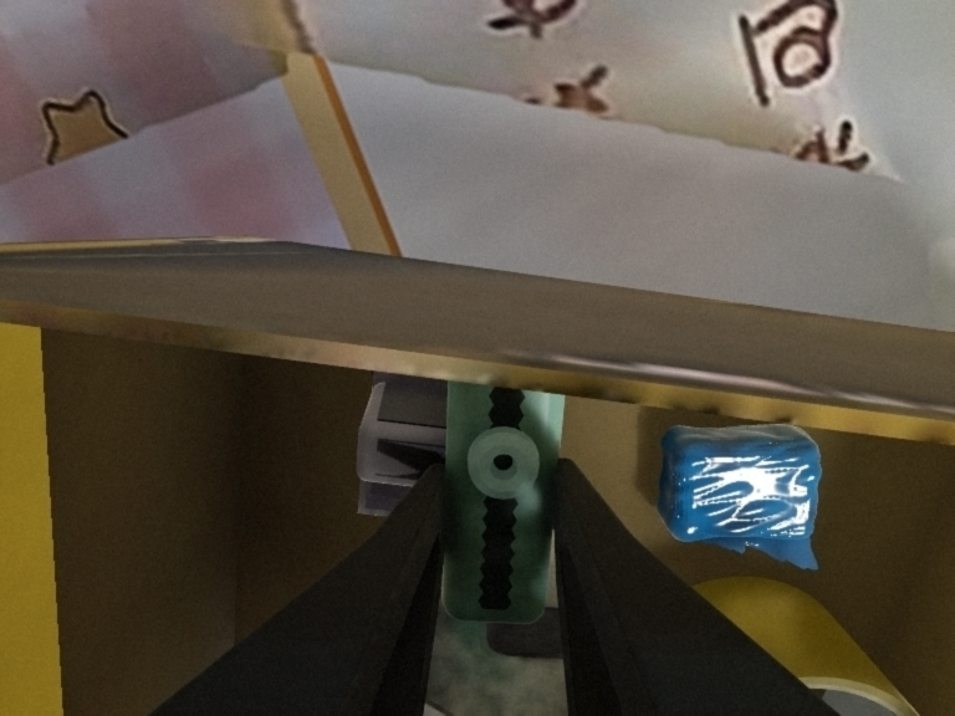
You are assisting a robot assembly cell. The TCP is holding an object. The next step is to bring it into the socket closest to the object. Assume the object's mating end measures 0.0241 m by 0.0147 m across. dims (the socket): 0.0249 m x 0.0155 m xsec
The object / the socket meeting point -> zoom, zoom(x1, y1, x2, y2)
zoom(360, 356, 720, 716)
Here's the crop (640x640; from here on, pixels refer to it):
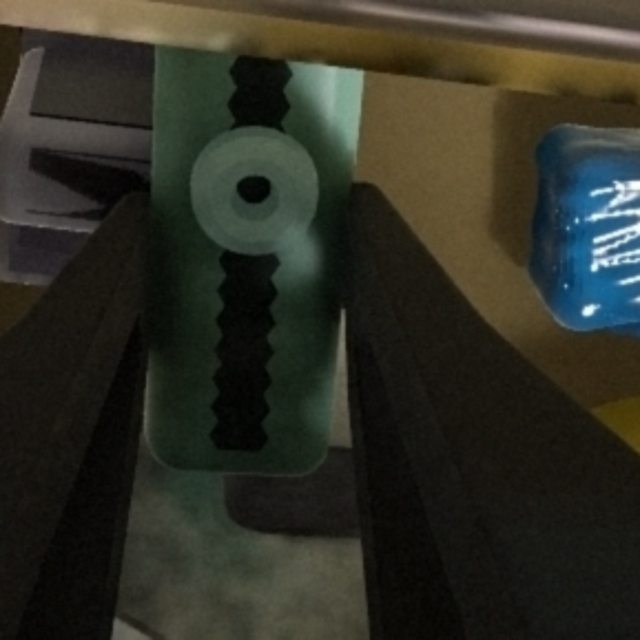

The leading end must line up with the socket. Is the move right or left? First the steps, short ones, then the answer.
Leading end at (235, 451), socket at (321, 488)
Gap along the axis ≈ 0.6 mm
Pushed straight in, it lands at (234, 455)
Its miss has a component of 89.3 px left
Scale that way ≈ 7.74 px/mm
Offset = 89.3 / 7.74 = 11.5 mm
=> Right

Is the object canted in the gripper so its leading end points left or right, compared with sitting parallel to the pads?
Left

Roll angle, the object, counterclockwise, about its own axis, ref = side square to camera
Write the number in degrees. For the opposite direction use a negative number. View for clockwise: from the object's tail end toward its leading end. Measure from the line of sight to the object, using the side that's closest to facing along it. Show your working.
Across its leading end, its midline runs from (155, 446) to (314, 455)
Square to the camera, that would run from (156, 444) to (314, 458)
So it's rolled about 3° counterclockwise
=> +3

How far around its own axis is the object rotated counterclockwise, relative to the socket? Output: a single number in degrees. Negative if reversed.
0

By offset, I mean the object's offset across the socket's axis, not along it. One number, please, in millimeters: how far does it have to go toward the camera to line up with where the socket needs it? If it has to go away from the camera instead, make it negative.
+4.1 mm

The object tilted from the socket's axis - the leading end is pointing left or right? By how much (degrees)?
0 degrees

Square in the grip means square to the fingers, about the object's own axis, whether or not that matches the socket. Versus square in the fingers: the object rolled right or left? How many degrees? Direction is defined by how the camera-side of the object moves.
2 degrees right

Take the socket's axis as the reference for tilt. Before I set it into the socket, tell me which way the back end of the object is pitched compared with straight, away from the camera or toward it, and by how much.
Away from the camera by 4°

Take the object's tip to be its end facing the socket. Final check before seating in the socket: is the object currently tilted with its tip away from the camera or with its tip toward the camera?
It is tilted with its tip 4° toward the camera.

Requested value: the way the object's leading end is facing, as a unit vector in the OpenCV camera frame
[-0.05, 0.98, 0.19]

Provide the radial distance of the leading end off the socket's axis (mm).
12.2
